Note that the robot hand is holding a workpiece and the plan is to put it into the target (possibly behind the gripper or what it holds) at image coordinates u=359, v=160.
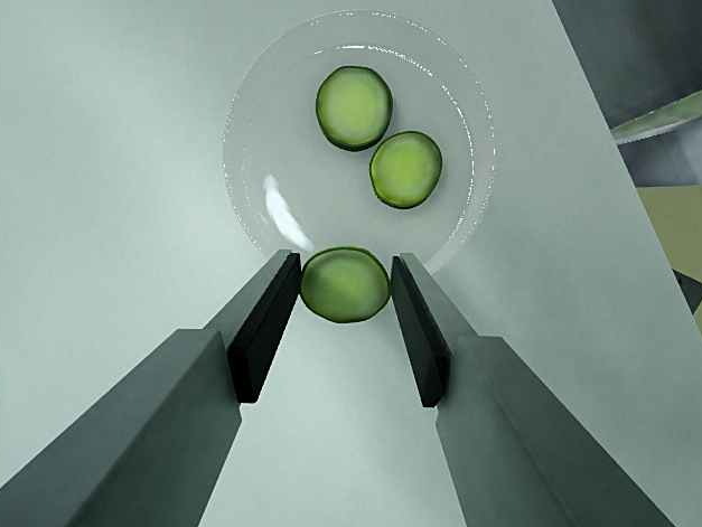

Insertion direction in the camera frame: [0.00, -0.11, 0.99]
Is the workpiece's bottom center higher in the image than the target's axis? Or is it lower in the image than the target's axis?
Lower
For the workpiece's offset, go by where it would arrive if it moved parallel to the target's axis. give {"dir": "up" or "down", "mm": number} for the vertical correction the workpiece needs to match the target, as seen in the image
{"dir": "up", "mm": 45}
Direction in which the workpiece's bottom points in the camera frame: [0.01, -0.49, 0.87]
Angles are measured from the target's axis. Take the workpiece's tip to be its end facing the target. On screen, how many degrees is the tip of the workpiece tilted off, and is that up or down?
23°, up
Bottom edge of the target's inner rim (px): (359, 292)
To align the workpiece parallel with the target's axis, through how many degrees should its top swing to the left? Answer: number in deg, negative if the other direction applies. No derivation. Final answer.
-1
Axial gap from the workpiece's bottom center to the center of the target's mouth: 14 mm
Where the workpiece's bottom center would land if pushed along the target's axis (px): (347, 277)
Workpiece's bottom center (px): (346, 283)
